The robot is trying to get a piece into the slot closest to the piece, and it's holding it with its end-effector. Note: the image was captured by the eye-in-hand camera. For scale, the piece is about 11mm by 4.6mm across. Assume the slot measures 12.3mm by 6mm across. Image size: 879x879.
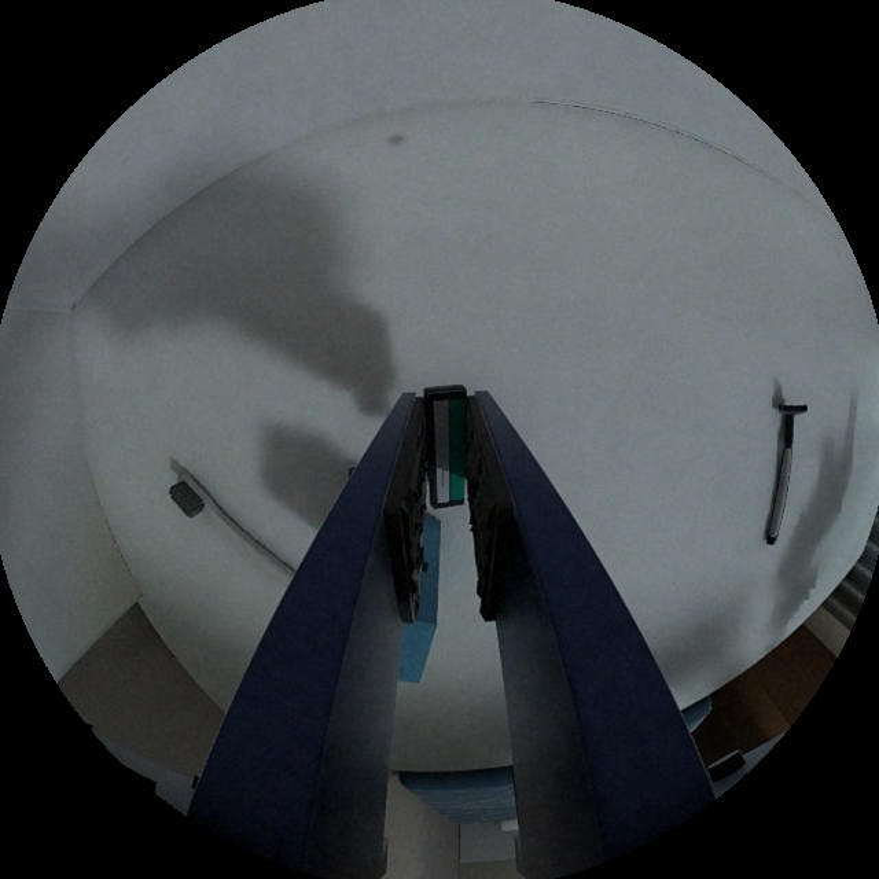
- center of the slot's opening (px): (410, 564)
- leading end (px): (447, 503)
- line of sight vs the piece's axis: 49°
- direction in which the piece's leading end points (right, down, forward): [0.03, 0.87, 0.49]
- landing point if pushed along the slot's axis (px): (433, 564)
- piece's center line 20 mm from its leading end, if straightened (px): (460, 443)

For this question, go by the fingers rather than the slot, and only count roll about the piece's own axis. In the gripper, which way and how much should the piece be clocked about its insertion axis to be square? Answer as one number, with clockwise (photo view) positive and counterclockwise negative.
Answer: 12°

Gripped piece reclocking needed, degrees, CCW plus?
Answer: -12°

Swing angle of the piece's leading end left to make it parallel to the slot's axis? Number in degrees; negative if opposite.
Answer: 11

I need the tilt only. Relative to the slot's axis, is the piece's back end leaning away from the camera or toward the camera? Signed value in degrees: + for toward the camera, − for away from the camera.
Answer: 17

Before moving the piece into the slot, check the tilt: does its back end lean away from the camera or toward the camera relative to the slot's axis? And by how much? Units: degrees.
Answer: 17° toward

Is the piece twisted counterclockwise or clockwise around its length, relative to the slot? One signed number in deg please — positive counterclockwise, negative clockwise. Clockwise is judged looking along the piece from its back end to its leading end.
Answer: 14

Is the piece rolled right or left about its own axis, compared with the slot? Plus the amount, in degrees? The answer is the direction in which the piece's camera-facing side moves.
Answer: 14° right

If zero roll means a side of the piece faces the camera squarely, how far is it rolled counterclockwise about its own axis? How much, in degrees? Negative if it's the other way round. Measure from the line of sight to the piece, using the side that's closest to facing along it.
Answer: 12
